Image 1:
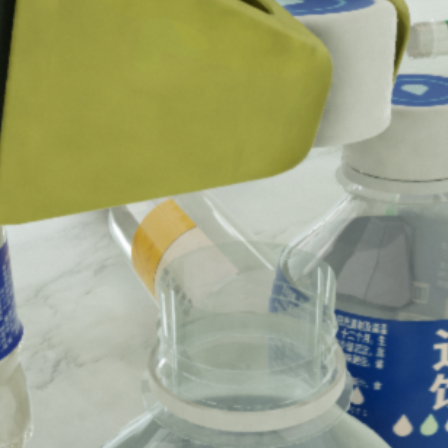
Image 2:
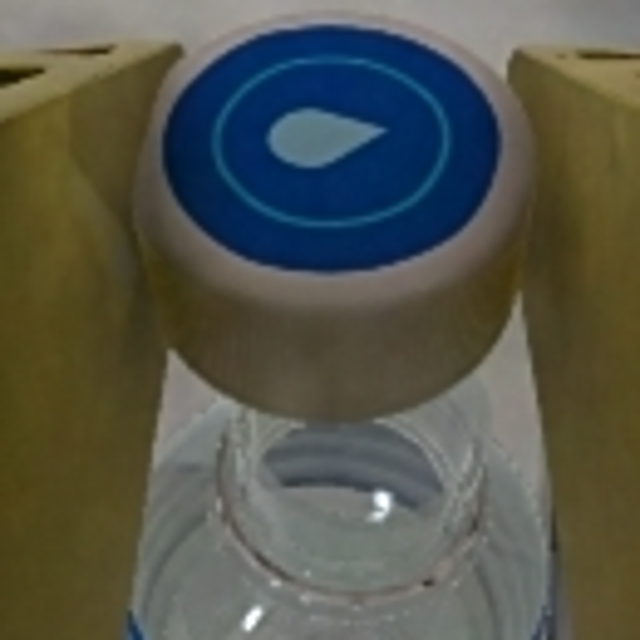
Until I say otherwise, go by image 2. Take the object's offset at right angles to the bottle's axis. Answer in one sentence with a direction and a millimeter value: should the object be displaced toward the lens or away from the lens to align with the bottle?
It should be displaced 2 mm toward the lens.
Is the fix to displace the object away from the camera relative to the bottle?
No
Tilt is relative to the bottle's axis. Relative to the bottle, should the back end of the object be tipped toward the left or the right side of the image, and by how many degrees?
Toward the right side, 4 degrees
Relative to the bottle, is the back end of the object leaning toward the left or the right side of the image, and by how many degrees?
Toward the left side, 4 degrees
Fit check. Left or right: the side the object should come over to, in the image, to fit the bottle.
Right
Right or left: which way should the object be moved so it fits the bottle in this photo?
right
